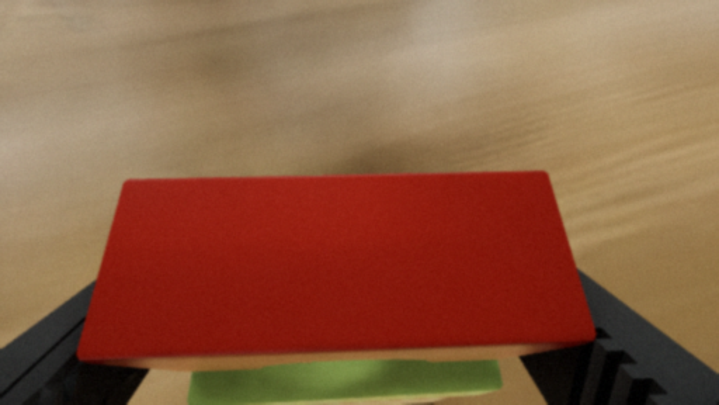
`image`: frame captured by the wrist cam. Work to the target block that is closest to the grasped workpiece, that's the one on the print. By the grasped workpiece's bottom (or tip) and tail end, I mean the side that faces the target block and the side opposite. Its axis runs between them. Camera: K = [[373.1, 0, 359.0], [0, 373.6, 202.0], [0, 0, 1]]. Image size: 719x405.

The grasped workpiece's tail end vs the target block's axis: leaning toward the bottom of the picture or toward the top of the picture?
Down
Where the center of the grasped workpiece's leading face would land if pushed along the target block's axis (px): (344, 305)
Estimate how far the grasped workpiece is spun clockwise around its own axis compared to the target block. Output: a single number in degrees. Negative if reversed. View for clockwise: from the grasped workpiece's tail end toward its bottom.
0.6
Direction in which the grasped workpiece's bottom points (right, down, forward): [-0.02, 0.44, 0.90]
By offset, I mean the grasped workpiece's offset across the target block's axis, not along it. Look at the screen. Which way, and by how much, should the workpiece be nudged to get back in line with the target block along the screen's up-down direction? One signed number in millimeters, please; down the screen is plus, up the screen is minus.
+2.2 mm
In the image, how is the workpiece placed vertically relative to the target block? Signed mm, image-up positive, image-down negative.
+2.2 mm
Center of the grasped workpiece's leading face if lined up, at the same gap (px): (345, 311)
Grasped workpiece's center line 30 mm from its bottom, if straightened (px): (342, 234)
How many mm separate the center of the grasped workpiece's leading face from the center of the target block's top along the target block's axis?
Hard to tell from nearly end-on: probably 1 to 12 mm. A look from the side would settle it.
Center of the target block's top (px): (345, 316)
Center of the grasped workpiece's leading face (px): (344, 300)
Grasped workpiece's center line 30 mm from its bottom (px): (341, 252)
